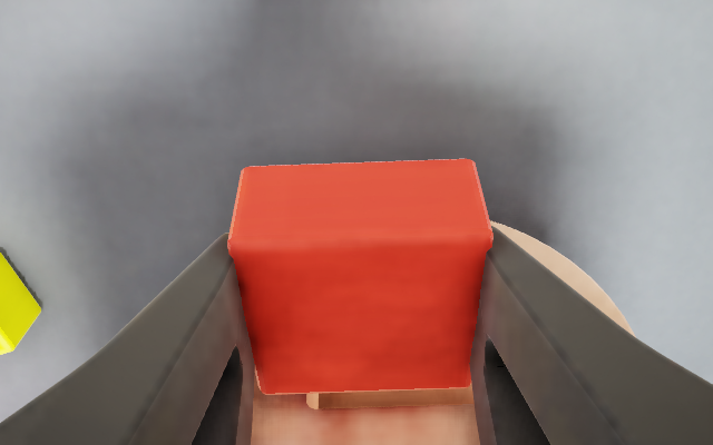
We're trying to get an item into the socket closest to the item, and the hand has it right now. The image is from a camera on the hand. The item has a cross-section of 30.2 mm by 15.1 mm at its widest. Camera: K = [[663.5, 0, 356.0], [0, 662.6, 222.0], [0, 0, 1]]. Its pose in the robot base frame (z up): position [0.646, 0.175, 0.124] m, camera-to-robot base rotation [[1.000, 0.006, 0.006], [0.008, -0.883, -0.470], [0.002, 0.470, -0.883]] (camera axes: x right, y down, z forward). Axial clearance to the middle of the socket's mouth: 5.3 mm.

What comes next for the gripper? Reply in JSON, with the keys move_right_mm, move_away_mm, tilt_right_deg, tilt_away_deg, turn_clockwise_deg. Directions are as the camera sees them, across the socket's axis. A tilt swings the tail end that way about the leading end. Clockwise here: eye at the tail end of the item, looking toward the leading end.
{"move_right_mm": 7.2, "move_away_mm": 3.0, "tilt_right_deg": 0, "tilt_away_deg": -1, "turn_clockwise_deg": 0}
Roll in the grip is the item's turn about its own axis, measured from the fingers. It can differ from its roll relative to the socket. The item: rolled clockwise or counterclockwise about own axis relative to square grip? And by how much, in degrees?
0.6° clockwise
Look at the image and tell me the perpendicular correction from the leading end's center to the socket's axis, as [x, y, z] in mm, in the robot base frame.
[7.3, 1.0, -2.6]
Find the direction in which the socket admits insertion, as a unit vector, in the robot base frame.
[0.05, -0.97, -0.25]
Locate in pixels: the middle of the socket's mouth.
(412, 356)
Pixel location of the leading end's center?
(364, 352)
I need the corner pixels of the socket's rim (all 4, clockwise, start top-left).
(310, 317), (506, 310), (527, 402), (306, 409)
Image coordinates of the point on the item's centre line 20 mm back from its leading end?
(361, 256)
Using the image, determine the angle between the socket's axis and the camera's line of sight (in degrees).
36.2
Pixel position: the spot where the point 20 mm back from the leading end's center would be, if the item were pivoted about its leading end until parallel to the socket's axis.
(359, 258)
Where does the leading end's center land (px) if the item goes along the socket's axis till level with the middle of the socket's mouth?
(365, 372)
